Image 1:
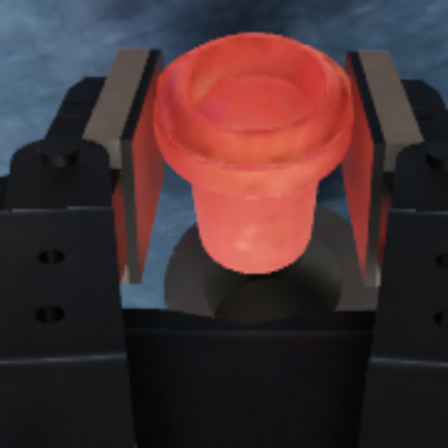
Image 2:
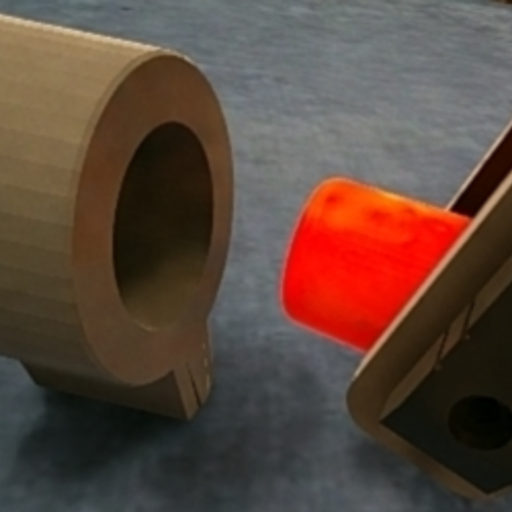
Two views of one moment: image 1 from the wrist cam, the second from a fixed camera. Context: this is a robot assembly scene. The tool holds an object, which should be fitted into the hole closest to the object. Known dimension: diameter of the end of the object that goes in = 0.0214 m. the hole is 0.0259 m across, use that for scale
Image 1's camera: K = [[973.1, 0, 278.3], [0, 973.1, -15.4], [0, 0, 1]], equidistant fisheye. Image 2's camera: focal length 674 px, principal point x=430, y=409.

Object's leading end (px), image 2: x=303, y=246
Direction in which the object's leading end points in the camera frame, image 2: [-0.94, -0.34, -0.04]

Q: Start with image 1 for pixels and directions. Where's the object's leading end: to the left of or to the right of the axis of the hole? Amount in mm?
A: Left, 3 mm

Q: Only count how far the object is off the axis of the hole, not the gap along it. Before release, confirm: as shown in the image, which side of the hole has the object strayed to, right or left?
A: Left
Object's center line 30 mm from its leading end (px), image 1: x=253, y=108
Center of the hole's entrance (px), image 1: x=272, y=282
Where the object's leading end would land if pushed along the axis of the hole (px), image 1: x=256, y=283
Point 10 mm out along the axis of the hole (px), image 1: x=273, y=254
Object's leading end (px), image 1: x=255, y=236

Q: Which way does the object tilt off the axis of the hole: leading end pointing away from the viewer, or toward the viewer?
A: Toward

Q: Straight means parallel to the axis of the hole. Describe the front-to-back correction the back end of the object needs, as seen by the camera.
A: Leaning toward the camera
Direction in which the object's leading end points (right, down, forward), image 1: [-0.01, 0.83, 0.56]
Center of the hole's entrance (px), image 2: x=169, y=230
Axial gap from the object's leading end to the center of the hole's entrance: 17 mm
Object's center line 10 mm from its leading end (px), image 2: x=376, y=273
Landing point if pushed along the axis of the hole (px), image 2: x=181, y=219

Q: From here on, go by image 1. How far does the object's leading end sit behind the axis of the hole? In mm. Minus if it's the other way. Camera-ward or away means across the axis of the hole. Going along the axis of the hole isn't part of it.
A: 0

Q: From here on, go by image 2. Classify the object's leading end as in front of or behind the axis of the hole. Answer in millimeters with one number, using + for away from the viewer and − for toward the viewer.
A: 3

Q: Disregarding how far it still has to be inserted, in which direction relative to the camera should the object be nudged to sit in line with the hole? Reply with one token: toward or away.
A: toward
